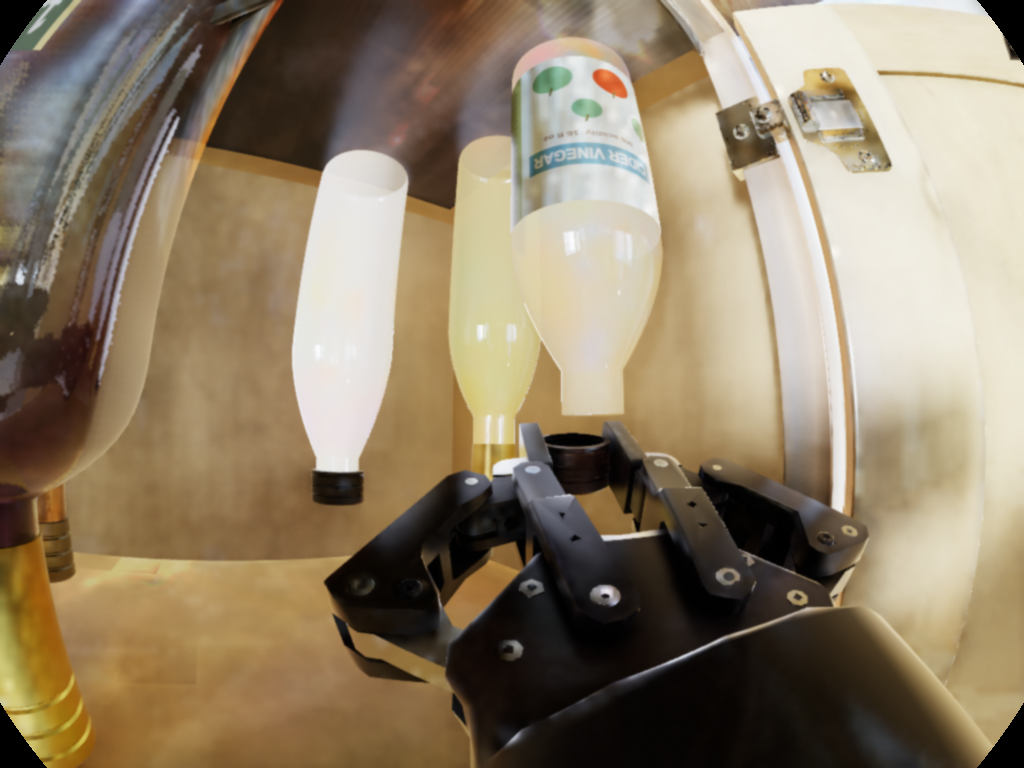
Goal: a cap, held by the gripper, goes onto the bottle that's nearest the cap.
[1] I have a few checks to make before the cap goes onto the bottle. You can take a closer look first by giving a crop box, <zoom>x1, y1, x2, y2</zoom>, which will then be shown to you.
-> <zoom>480, 350, 680, 550</zoom>
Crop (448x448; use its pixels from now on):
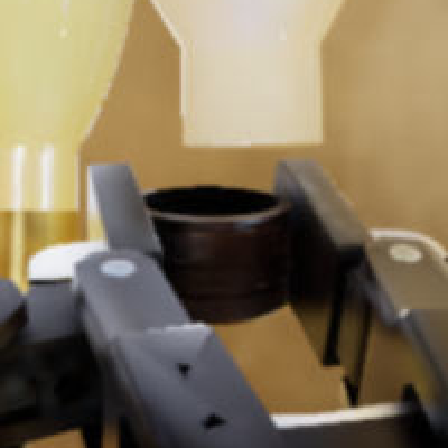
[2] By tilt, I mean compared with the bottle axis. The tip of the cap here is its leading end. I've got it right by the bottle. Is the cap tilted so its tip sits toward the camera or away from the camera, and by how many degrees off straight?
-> Tip toward the camera, 12°
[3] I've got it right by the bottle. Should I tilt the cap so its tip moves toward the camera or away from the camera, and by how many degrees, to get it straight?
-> Tip away from the camera, 12°
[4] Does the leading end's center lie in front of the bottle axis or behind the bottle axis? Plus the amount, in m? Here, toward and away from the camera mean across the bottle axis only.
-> Hard to tell from this view: somewhere between 0.022 m in front and 0.003 m behind. A closer look or another angle would help.
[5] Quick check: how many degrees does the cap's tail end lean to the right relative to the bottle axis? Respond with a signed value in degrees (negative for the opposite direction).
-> -1
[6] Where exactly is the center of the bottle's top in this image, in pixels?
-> x=253, y=144
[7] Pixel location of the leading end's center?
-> x=209, y=200
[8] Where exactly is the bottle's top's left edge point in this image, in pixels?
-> x=182, y=145
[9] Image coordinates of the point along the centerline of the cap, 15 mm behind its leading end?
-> x=207, y=282
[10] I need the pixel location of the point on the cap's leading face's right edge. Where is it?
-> x=293, y=201
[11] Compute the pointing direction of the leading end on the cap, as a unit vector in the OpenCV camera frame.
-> [-0.01, -1.00, -0.08]
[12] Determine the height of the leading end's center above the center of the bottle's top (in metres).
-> 0.010 m
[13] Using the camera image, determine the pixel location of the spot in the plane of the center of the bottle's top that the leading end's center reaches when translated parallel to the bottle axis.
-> x=208, y=144
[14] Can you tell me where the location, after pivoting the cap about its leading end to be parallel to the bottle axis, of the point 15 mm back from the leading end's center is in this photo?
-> x=209, y=286
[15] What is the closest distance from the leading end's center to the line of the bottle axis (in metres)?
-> 0.008 m
